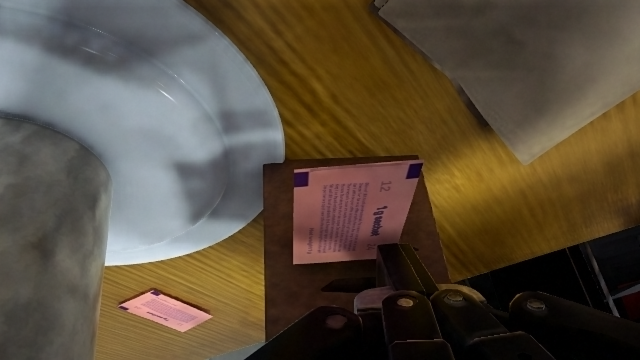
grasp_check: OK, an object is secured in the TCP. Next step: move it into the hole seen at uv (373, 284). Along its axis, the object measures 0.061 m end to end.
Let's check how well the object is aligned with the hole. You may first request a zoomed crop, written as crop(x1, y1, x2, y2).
crop(190, 70, 480, 360)
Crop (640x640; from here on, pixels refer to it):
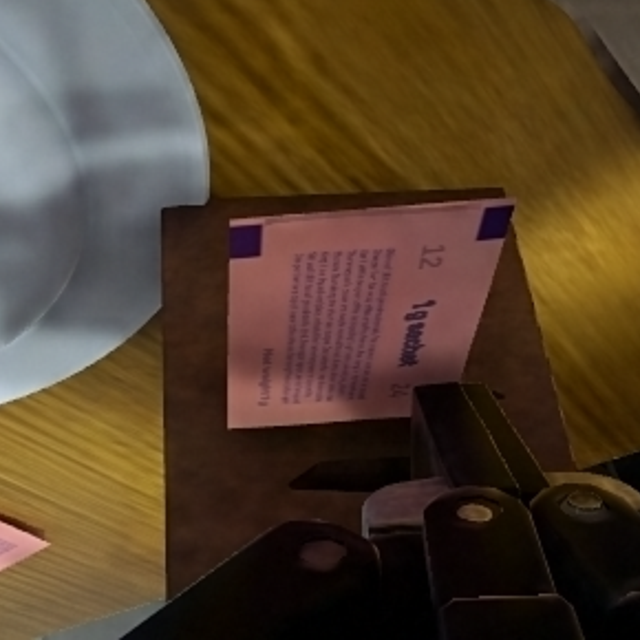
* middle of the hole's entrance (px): (405, 474)
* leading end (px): (339, 421)
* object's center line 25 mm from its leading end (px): (352, 351)
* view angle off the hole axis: 26°
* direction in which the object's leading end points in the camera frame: [-0.03, 0.53, 0.85]
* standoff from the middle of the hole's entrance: 10.2 mm
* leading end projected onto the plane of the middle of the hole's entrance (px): (334, 450)

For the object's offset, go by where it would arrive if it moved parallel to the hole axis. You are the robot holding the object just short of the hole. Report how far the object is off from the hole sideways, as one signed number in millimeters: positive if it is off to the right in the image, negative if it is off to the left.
-12.1 mm

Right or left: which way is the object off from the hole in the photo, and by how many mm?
Left, 12.1 mm

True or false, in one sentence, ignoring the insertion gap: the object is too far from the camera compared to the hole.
True, it is too far from the camera.

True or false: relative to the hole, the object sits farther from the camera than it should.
True

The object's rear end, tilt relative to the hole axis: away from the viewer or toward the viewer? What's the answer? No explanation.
toward

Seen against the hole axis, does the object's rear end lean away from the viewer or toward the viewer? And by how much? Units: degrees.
5° toward
